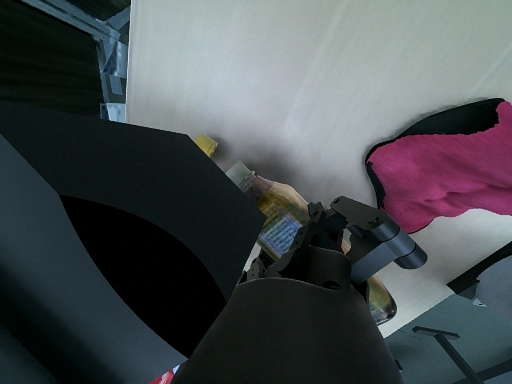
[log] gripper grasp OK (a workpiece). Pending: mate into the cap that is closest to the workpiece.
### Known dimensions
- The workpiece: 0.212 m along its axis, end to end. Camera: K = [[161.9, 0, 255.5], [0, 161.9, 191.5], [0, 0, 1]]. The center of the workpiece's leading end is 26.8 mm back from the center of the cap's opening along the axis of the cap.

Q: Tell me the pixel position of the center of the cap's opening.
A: [210, 155]
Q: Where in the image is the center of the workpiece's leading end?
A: [231, 169]
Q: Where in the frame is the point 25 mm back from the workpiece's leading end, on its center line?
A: [248, 185]
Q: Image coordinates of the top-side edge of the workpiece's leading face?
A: [240, 160]
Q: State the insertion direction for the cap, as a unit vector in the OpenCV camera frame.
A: [-0.83, -0.49, -0.27]
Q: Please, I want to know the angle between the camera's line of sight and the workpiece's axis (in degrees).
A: 79
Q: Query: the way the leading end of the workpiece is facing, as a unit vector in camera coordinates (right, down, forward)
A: [-0.70, -0.71, -0.01]
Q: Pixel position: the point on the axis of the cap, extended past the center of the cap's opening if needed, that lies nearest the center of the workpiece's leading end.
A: [231, 167]
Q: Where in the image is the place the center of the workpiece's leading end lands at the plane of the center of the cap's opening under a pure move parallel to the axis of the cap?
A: [209, 155]
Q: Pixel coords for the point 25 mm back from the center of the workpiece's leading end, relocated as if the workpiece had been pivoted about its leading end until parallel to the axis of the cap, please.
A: [251, 180]
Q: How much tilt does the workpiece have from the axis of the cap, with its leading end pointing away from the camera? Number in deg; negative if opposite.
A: 16
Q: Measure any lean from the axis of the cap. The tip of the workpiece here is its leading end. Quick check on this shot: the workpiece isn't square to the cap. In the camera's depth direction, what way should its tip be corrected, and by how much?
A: Toward the camera, 16°
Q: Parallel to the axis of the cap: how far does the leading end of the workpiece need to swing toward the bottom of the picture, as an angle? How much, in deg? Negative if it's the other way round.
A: 14
